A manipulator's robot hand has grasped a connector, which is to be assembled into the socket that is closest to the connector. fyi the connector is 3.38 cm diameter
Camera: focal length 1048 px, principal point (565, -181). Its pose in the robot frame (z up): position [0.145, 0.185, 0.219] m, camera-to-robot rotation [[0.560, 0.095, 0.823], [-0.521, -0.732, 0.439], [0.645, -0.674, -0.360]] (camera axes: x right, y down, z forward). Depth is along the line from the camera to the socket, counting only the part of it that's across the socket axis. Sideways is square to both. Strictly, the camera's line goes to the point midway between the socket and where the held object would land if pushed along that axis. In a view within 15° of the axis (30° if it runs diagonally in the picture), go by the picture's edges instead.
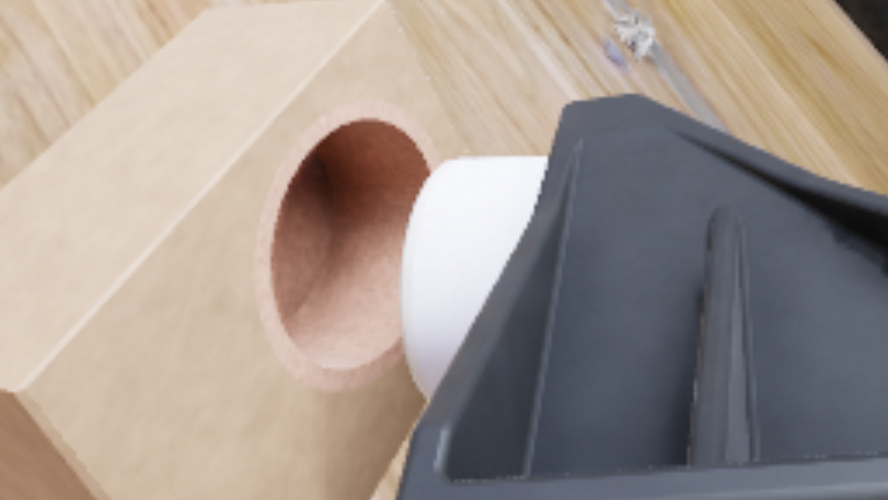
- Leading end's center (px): (450, 277)
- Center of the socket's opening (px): (362, 239)
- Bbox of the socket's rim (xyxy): [271, 118, 438, 368]
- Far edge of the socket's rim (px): (437, 248)
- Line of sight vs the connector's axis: 65°
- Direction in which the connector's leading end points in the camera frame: [-0.94, 0.12, 0.31]
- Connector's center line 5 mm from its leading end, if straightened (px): (476, 280)
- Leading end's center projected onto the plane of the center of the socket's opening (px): (359, 267)
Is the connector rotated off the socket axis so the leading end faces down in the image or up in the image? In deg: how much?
5° down
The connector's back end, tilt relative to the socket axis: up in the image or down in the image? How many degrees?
5° up
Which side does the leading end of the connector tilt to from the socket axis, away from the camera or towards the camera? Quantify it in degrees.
15° towards
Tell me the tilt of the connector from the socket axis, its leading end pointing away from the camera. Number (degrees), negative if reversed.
-15
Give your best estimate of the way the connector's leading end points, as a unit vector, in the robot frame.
[-0.26, 0.53, -0.80]
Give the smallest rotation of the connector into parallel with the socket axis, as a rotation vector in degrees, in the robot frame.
[0, -13, -9]
